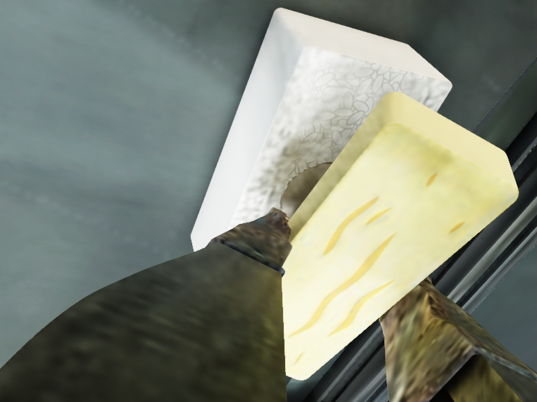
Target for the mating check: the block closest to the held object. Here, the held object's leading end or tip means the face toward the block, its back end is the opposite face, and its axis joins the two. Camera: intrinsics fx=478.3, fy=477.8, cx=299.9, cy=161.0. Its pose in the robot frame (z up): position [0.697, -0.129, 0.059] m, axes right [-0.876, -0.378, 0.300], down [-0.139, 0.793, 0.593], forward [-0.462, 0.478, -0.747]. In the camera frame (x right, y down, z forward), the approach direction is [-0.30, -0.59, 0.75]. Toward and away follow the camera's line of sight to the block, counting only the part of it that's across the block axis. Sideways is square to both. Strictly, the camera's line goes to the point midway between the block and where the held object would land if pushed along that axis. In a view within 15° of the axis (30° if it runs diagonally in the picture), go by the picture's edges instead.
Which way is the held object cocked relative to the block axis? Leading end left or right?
right
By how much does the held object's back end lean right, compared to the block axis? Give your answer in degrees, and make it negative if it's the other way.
-23.6
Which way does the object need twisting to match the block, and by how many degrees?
Counterclockwise, 4.7°
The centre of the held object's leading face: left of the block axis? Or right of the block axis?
left
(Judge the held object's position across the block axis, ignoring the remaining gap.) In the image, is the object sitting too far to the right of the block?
No
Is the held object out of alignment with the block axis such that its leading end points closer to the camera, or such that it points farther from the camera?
farther
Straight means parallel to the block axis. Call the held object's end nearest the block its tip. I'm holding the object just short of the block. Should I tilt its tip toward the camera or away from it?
Toward the camera.
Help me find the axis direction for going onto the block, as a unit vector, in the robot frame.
[0.00, 0.00, -1.00]
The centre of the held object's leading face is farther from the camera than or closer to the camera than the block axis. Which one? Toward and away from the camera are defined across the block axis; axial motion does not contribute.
farther
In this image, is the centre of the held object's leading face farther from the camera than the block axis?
yes
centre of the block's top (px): (319, 196)
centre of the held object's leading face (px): (339, 246)
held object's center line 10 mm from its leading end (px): (335, 283)
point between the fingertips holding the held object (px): (337, 254)
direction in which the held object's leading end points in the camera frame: [0.15, -0.60, 0.79]
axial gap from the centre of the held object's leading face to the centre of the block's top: 15 mm
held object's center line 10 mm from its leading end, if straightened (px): (357, 282)
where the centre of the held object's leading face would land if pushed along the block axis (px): (317, 201)
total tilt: 26.0°
